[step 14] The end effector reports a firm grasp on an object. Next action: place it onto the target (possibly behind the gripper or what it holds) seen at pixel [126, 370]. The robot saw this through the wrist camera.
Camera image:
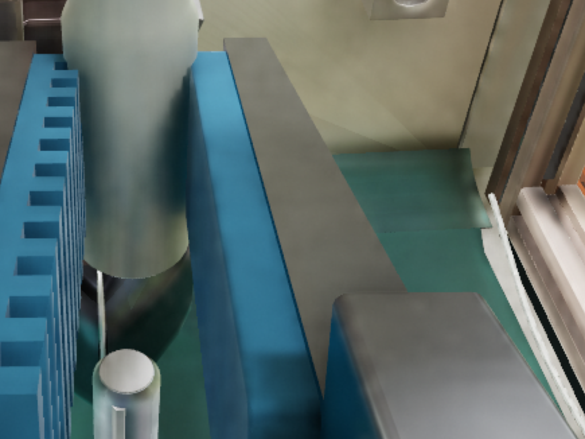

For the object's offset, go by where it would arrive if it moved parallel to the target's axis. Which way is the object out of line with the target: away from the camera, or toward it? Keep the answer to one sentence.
It is out of line away from the camera.
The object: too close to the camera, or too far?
Too far
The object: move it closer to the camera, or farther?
Closer
